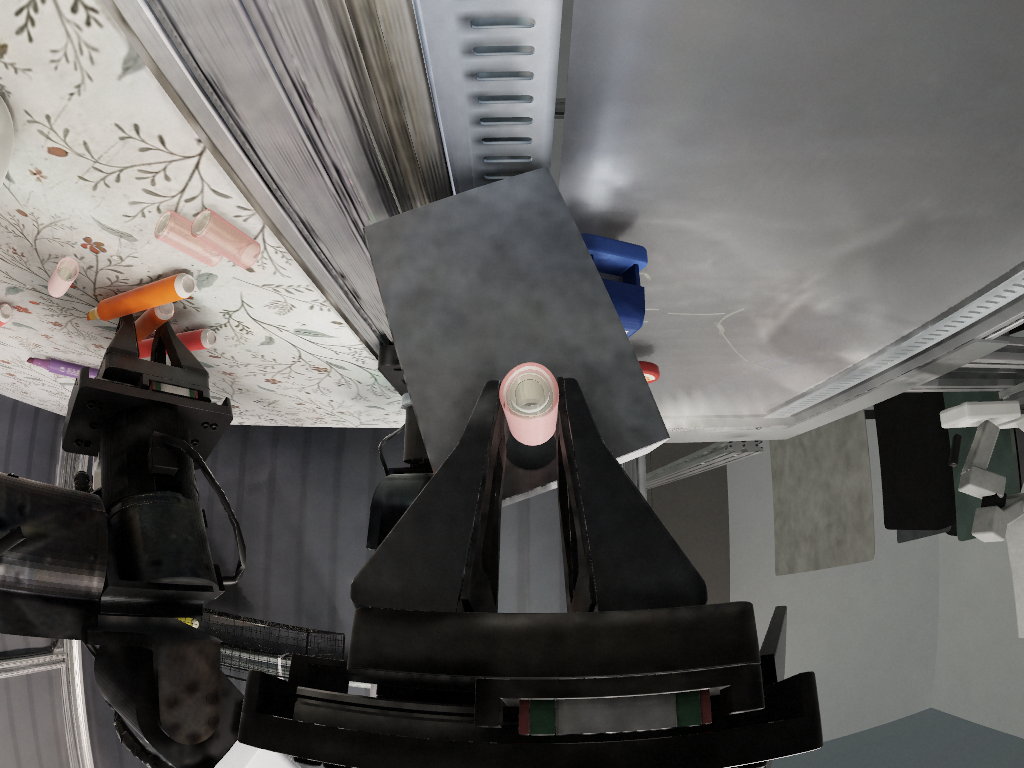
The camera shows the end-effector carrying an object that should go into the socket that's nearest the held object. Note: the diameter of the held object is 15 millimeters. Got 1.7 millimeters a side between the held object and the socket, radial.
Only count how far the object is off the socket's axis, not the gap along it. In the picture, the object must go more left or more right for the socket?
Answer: More left
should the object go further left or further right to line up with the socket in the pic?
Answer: further left
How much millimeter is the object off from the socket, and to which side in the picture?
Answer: 1 mm to the right
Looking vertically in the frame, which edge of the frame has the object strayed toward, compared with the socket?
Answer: The top edge
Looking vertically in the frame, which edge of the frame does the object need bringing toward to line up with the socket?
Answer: The bottom edge
